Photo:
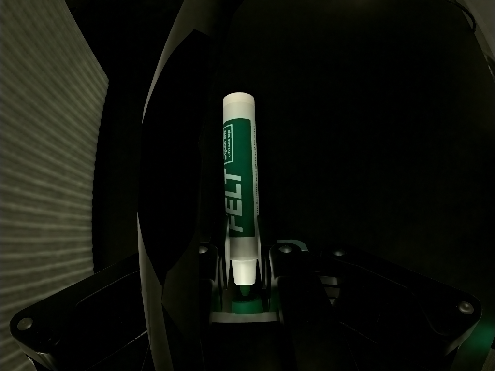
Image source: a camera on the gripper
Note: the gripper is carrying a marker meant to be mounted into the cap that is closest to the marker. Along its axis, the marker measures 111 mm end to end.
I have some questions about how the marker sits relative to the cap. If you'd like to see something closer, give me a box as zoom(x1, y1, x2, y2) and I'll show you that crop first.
zoom(190, 210, 310, 330)
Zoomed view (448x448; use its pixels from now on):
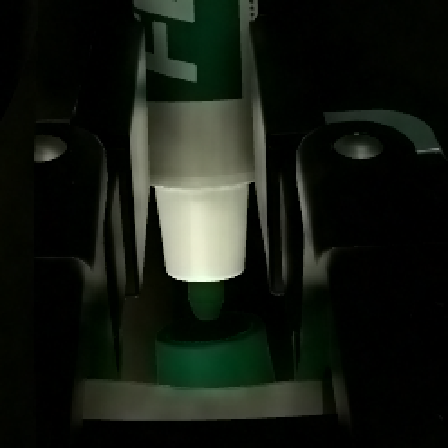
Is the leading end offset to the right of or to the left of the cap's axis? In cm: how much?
left, 0.02 cm
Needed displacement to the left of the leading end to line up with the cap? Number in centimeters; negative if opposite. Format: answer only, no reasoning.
-0.02
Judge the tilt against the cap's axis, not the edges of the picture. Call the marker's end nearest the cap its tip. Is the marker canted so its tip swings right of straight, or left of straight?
Left
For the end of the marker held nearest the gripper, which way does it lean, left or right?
right
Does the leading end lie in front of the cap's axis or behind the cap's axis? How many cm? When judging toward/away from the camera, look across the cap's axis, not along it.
in front, 0.20 cm
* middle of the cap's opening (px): [210, 326]
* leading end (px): [207, 317]
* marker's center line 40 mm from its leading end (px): [196, 45]
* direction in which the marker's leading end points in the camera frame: [0.04, 0.99, -0.15]
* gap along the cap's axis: 0.21 cm
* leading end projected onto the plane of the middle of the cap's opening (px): [209, 331]
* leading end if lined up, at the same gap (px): [208, 313]
